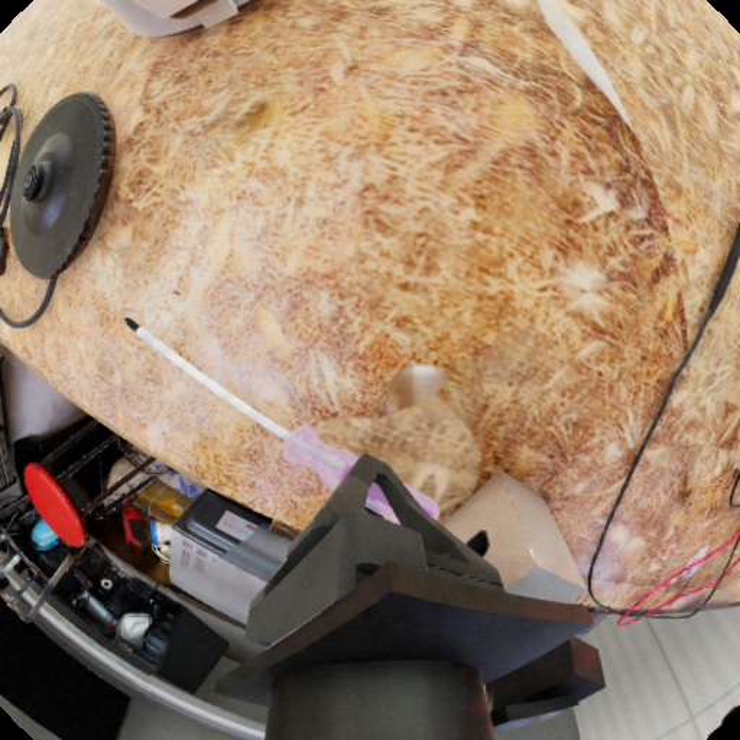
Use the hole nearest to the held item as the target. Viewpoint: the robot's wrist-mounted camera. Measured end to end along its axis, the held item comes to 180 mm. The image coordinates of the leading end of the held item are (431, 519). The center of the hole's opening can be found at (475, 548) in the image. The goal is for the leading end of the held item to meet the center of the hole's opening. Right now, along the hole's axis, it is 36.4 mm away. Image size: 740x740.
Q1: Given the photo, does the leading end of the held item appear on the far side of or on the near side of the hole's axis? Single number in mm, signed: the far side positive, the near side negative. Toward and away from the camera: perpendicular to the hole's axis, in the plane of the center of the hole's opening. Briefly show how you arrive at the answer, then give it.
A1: Leading end at (431, 519), hole at (475, 548)
Gap along the axis ≈ 36.4 mm
Pushed straight in, it lands at (483, 547)
Its miss has a component of 6.1 px to the near side
Scale that way ≈ 1.04 px/mm
Offset = 6.1 / 1.04 = 5.9 mm
Final answer: -5.9

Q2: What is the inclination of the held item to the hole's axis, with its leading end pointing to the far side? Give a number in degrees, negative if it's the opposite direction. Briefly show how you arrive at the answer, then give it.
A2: If it were straight, the held item would be seen about 63° from end-on
It's seen about 62° from end-on
Its tail end leans 63 - 62 = 1° to the near side, so its leading end points to the far side
Final answer: 1

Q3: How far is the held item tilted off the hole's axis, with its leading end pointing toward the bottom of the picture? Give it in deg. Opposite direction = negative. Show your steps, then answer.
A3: Leading end at (431, 519)
50 mm back along its center line: (345, 472)
If it were straight, that would be at (346, 469)
The difference has a component of 3.6 px toward the bottom of the picture
At about 2.17 px/mm, that's 3.6 / 2.17 = 1.7 mm
Its tail end leans asin(1.7 / 50) = 2° that way, so its leading end points toward the top of the picture
Final answer: -2
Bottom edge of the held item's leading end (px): (424, 533)
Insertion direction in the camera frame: [0.82, 0.57, 0.08]
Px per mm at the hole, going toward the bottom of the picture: 1.8
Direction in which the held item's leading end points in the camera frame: [0.83, 0.55, 0.11]
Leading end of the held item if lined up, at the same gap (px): (425, 520)
